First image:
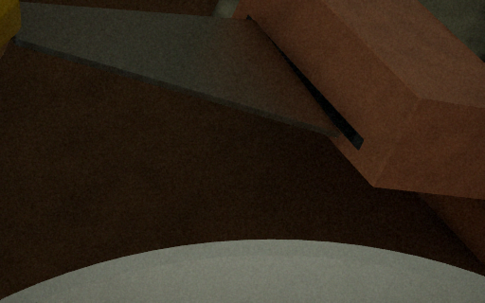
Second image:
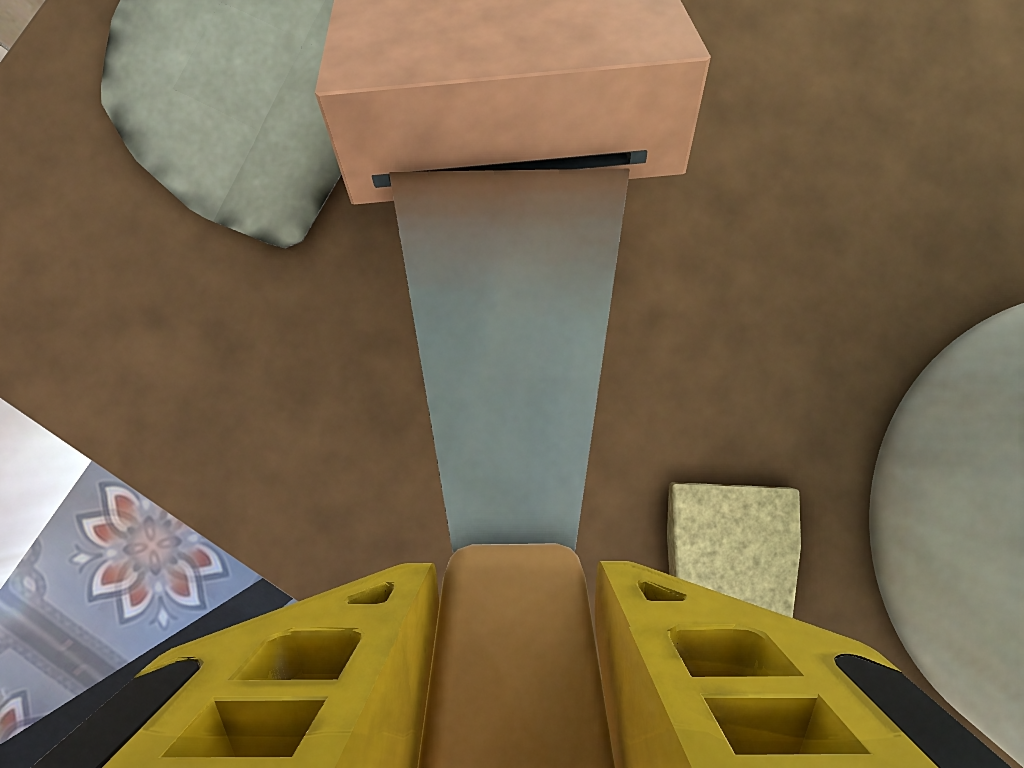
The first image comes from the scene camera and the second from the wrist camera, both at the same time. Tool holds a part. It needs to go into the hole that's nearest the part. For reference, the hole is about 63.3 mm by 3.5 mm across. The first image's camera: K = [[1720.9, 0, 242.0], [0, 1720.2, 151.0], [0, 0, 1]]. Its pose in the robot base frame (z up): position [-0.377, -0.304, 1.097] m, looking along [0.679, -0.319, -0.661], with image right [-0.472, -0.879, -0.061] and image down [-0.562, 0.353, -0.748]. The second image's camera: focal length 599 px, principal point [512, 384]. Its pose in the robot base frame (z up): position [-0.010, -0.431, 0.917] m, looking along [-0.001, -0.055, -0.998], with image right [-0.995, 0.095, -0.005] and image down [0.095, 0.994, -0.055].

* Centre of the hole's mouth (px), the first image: [300, 79]
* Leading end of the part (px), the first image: [295, 76]
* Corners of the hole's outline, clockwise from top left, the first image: [254, 21], [356, 132], [351, 142], [249, 30]
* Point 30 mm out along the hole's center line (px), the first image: [223, 67]
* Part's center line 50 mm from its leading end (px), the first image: [158, 51]
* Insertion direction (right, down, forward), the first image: [0.78, 0.10, 0.62]
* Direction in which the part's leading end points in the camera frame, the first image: [0.81, 0.12, 0.57]
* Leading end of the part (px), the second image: [509, 172]
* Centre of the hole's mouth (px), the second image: [510, 169]
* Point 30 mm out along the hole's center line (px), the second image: [519, 247]
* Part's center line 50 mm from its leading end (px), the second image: [511, 320]
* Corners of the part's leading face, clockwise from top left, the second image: [389, 171], [629, 167], [628, 173], [391, 177]
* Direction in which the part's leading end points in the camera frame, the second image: [-0.01, -0.82, 0.57]
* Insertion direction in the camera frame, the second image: [-0.08, -0.81, 0.58]
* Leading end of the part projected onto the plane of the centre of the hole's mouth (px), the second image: [508, 167]
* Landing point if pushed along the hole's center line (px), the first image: [301, 77]
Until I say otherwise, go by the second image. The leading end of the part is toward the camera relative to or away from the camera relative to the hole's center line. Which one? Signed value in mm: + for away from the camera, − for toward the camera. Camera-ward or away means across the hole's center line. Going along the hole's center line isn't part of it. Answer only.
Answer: 0
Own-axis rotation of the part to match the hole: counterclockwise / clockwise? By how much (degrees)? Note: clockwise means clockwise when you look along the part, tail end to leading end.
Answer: Counterclockwise, 2°
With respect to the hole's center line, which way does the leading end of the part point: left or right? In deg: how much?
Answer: Right, 4°
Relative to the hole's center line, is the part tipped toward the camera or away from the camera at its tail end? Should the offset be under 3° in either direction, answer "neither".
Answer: neither
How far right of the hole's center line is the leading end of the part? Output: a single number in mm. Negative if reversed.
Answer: 0
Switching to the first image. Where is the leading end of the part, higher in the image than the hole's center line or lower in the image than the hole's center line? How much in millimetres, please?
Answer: Higher, 1 mm
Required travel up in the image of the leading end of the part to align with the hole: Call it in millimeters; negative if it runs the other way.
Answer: -1
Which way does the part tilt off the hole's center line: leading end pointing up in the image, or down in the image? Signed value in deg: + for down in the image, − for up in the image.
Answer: 1
